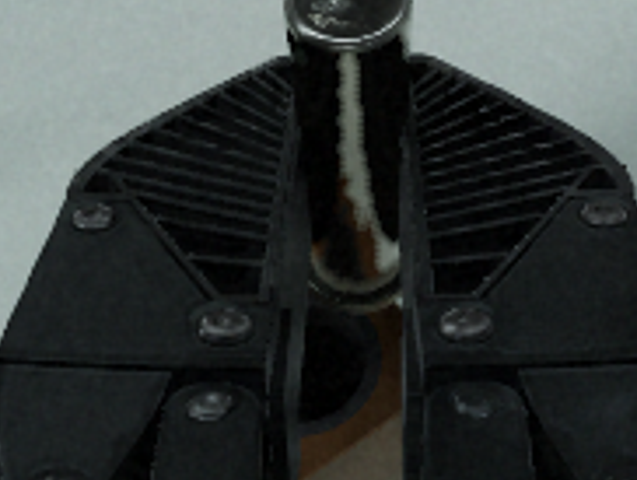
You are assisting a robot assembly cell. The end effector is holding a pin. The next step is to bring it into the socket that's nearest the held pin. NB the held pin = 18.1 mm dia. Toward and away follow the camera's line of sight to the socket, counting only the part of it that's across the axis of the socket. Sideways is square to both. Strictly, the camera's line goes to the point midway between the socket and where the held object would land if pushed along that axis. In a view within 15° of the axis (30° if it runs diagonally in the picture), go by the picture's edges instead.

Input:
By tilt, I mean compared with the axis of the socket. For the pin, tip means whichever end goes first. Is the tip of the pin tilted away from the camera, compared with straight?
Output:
Yes
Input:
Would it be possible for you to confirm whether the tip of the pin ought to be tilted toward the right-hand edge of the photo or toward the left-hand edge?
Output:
It ought to be tilted toward the right-hand edge.
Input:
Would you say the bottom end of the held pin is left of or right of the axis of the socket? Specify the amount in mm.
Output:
15.1 mm right
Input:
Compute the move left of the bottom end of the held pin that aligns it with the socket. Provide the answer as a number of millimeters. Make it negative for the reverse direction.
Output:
+15.1
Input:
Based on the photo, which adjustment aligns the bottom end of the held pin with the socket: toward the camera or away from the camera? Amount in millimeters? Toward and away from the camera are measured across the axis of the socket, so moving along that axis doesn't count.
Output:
6.5 mm toward
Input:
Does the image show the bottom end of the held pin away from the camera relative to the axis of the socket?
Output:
Yes
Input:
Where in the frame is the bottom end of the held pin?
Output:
(357, 261)
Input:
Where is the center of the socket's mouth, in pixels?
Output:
(304, 363)
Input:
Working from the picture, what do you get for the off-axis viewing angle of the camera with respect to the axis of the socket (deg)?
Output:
29
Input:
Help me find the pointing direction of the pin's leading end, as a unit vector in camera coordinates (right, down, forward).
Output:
[0.00, 0.65, 0.76]
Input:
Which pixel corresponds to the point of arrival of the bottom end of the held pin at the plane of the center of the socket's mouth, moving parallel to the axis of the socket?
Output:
(368, 280)
